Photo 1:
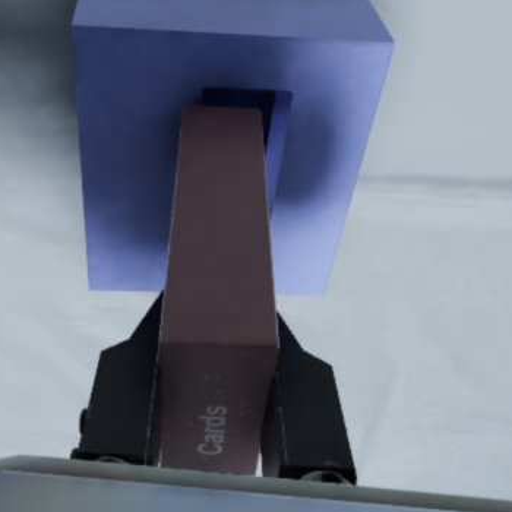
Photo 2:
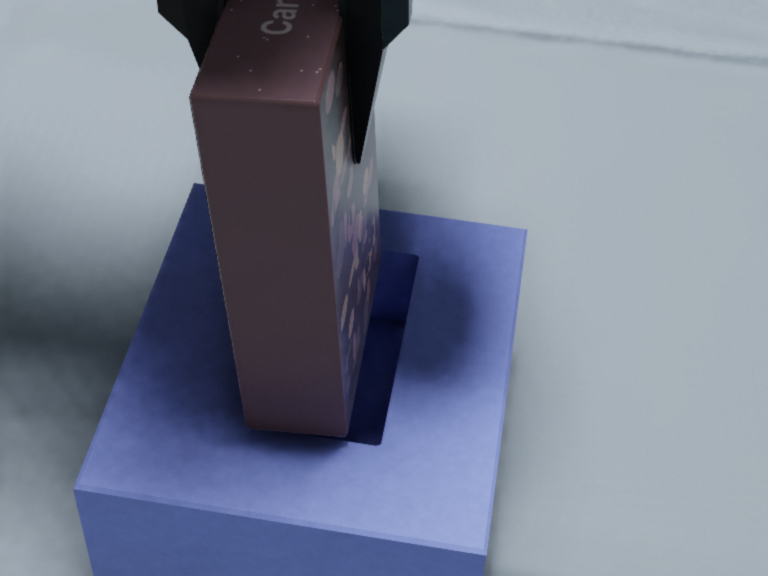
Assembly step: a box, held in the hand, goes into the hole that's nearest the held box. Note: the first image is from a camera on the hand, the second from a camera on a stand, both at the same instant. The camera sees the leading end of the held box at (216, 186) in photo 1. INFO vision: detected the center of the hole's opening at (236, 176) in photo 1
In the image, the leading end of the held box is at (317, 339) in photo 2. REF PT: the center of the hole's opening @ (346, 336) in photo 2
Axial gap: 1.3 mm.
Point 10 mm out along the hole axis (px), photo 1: (239, 195)
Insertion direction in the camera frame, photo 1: [-0.04, -0.69, 0.73]
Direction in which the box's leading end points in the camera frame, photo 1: [0.03, -0.68, 0.73]
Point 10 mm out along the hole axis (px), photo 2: (346, 306)
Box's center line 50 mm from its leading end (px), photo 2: (300, 171)
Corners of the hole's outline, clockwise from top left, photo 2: (316, 240), (419, 255), (380, 446), (262, 428)
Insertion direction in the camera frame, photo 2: [-0.04, 0.69, 0.73]
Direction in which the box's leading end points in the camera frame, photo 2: [0.03, 0.70, 0.72]
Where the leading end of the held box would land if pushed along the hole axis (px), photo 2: (317, 342)
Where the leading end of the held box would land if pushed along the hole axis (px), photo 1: (216, 184)
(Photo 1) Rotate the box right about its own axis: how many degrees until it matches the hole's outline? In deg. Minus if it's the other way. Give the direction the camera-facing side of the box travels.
+2
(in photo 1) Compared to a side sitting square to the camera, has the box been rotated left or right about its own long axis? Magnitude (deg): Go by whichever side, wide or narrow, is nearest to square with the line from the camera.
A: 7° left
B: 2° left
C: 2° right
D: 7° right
C
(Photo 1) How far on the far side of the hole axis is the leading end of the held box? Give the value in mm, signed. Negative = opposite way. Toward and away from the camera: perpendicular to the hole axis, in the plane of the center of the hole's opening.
+1.9
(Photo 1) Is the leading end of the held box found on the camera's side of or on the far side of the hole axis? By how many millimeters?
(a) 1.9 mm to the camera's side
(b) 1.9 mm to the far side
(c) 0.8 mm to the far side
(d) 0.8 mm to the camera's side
b
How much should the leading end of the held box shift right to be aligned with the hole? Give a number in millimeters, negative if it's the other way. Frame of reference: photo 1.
+6.6
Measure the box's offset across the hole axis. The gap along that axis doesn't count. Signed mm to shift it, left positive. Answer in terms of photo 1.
-6.6 mm
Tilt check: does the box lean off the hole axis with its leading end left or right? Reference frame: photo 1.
Right
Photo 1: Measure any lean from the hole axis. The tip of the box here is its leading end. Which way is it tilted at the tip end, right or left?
right
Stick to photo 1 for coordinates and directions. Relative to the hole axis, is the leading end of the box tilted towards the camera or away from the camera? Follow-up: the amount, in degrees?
Away, 1°
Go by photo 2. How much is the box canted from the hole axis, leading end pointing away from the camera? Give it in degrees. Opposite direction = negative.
-1
